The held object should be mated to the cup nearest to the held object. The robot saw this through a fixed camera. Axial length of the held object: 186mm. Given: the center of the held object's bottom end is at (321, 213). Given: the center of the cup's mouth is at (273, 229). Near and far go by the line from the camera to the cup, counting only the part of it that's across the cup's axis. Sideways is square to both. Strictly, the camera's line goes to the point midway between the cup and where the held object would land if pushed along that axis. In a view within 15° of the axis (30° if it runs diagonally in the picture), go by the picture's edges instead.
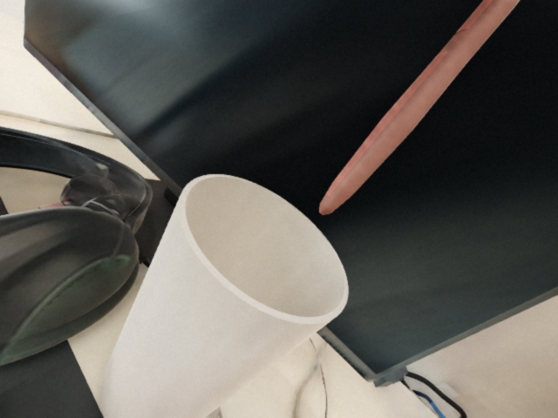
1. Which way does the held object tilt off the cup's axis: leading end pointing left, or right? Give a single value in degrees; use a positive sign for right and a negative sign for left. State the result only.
-1
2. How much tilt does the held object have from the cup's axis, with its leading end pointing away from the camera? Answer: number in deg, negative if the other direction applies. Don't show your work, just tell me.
-9
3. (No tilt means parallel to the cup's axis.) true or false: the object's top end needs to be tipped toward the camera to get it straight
true
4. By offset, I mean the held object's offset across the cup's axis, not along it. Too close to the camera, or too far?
Too far.
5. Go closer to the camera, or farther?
Closer.
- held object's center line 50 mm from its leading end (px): (403, 115)
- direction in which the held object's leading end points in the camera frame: [-0.60, 0.77, 0.23]
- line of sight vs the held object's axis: 83°
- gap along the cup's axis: 12.9 mm
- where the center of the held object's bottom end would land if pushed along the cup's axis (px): (303, 233)
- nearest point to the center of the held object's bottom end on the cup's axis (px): (292, 205)
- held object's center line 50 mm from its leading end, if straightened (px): (410, 108)
